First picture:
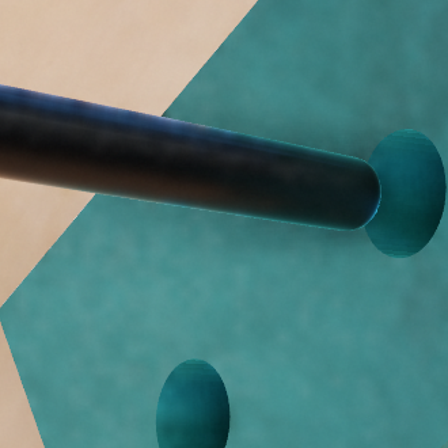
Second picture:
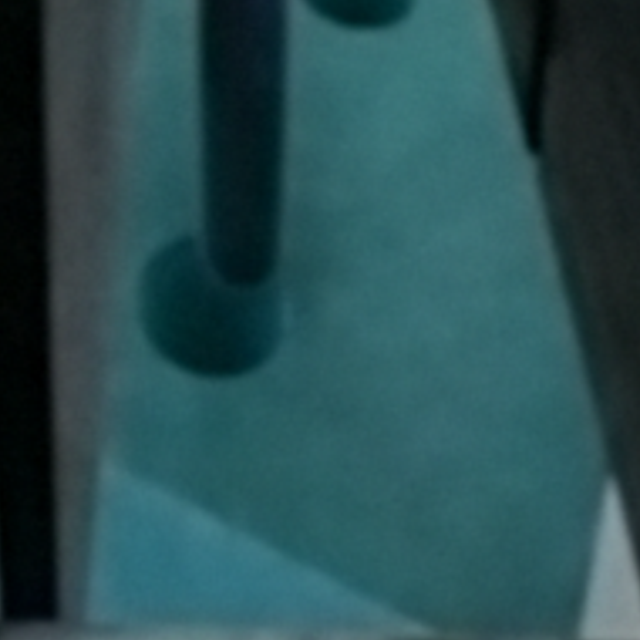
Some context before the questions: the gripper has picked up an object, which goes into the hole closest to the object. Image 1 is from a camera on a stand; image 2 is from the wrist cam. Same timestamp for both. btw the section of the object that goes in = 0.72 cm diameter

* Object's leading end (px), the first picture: (364, 196)
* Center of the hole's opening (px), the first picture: (402, 193)
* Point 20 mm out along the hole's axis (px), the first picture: (222, 174)
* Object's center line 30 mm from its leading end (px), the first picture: (95, 149)
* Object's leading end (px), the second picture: (241, 260)
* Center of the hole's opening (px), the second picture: (211, 303)
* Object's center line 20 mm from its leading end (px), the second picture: (243, 35)
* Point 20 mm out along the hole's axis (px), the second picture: (214, 63)
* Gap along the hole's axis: 2 mm
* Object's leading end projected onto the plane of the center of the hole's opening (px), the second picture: (240, 282)
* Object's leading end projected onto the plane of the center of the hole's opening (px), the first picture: (381, 198)
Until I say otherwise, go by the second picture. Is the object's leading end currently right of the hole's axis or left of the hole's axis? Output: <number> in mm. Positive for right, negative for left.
2
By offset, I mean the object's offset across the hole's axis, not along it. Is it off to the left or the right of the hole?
right
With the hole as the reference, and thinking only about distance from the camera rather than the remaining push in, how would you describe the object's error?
Further from the camera than the target
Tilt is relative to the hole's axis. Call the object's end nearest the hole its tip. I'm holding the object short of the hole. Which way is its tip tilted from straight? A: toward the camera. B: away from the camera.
B
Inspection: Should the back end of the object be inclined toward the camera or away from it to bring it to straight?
The back end should be inclined 4° away from the camera.
